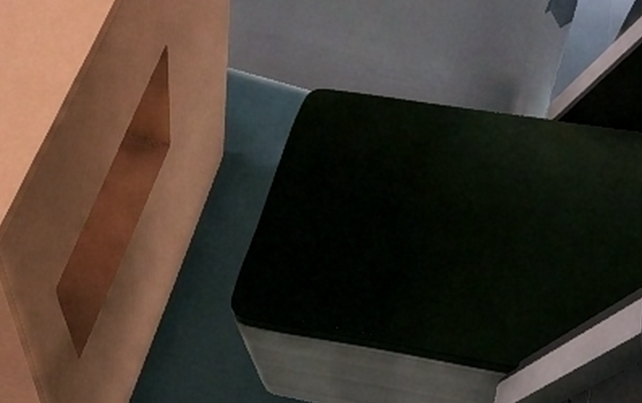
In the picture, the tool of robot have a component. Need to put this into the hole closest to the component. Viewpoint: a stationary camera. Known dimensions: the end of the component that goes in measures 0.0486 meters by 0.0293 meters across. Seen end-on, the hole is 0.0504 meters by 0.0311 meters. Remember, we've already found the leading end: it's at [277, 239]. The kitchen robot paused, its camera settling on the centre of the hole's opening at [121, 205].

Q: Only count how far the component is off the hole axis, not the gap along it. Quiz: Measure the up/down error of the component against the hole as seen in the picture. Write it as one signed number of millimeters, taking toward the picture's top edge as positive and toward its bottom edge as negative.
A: +1.6 mm

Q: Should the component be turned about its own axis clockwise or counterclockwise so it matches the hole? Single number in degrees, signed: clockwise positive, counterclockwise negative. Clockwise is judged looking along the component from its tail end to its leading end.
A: -3

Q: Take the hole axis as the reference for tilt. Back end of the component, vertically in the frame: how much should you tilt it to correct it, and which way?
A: 6°, down

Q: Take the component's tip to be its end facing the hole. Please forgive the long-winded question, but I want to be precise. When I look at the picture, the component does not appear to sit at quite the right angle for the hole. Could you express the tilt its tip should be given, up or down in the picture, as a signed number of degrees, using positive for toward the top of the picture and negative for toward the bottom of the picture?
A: +6°

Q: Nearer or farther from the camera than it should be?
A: farther

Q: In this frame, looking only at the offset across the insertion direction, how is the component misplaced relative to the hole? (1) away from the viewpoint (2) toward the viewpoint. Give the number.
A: 1

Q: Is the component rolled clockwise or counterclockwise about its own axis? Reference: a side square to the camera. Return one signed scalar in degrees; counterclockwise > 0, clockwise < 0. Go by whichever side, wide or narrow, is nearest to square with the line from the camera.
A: -34

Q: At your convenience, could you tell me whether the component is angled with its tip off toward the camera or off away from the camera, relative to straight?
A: Away

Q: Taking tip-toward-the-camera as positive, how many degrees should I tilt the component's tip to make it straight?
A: 10 degrees

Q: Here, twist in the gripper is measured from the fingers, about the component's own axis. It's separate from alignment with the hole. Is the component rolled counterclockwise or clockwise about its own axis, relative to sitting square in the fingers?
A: clockwise
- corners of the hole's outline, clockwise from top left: [167, 40], [170, 144], [75, 370], [55, 286]
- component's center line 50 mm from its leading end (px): [568, 288]
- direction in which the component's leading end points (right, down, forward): [-0.96, -0.15, 0.22]
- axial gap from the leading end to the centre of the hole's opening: 27.3 mm
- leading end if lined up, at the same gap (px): [273, 247]
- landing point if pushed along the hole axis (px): [128, 197]
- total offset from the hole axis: 3.7 mm
